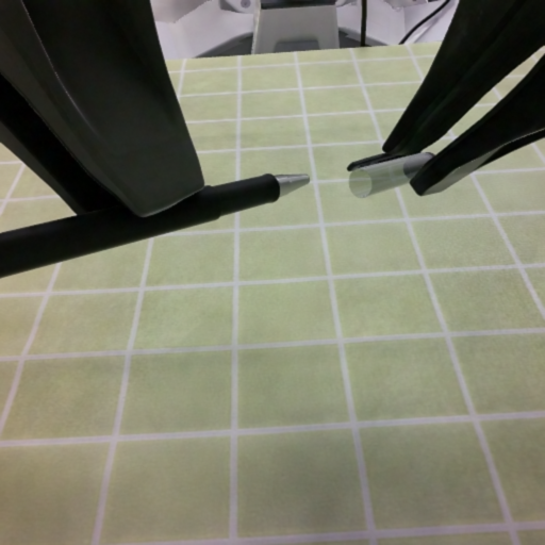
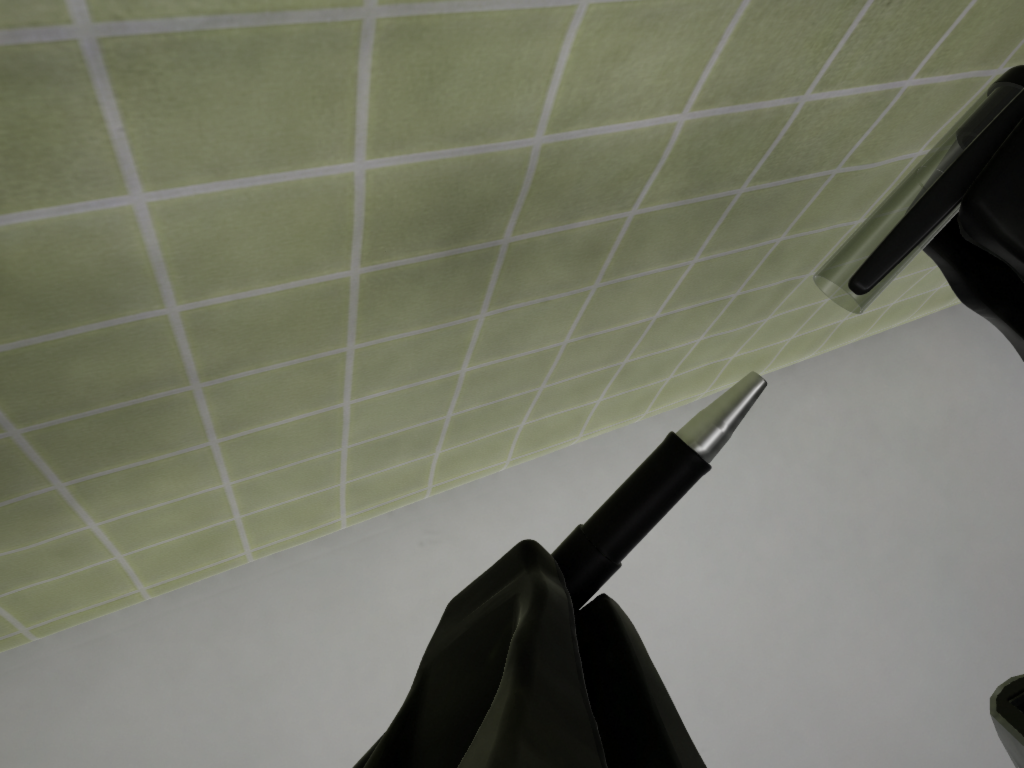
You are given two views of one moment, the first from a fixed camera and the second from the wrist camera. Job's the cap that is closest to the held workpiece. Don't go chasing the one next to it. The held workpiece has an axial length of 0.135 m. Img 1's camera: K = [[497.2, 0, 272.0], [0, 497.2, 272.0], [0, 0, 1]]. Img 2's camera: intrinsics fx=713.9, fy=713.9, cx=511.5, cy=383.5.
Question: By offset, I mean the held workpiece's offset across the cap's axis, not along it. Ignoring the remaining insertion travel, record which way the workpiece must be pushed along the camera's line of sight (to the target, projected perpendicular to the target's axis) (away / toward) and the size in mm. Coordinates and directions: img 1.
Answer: Toward, 4.9 mm

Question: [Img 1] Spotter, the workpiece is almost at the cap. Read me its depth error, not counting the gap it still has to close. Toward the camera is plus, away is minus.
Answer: -4.9 mm

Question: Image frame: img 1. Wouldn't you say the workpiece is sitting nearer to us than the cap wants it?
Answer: No

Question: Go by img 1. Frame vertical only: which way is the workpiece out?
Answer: Toward the top

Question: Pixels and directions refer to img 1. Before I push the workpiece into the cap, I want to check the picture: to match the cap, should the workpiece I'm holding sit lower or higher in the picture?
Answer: lower

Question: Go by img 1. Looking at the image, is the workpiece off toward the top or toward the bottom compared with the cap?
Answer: It's off toward the top of the image.
